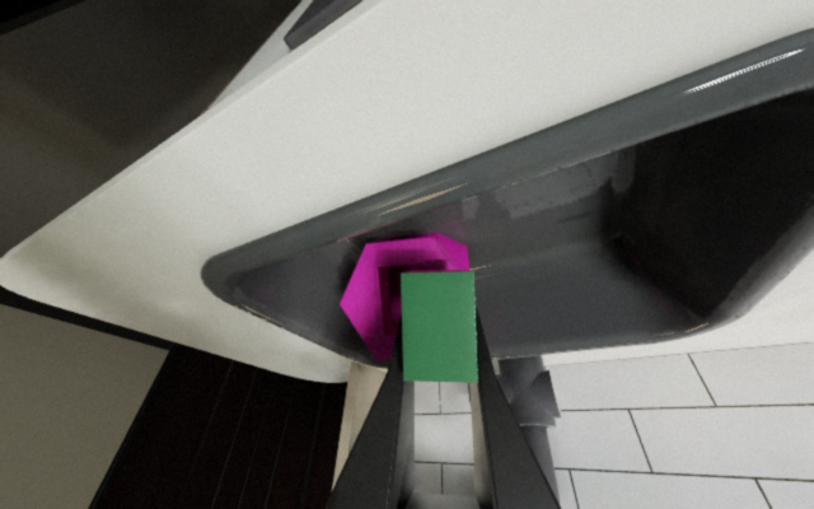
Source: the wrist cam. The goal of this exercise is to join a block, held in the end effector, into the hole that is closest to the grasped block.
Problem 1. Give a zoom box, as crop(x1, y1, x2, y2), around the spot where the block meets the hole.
crop(340, 210, 560, 430)
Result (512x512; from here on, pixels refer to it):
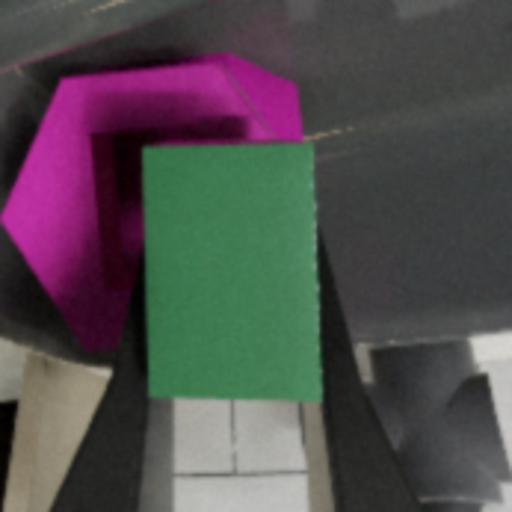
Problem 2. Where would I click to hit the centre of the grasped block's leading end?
(233, 232)
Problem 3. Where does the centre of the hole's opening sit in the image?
(149, 208)
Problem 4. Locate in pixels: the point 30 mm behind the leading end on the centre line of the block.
(230, 263)
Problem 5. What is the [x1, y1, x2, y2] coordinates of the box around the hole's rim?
[89, 123, 211, 291]
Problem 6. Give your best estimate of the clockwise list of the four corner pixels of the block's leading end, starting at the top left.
(167, 141), (294, 137), (301, 327), (173, 326)
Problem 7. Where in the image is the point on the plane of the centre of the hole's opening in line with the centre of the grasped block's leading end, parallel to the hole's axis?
(239, 216)
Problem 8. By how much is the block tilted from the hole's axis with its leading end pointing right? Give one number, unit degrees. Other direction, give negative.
-3
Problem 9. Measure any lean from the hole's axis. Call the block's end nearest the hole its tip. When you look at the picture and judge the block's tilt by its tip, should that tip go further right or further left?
The tip should go further right.
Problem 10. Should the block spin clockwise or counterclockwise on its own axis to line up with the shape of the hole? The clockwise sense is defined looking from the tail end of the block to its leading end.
Counterclockwise
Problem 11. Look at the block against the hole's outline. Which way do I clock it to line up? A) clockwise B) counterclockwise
B
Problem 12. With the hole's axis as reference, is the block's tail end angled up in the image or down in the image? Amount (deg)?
Up, 1°
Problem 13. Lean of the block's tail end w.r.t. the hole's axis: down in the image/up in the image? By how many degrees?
Up, 1°
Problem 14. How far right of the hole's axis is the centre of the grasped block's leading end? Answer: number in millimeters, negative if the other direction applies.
22
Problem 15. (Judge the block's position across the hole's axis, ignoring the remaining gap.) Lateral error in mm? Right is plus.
22 mm
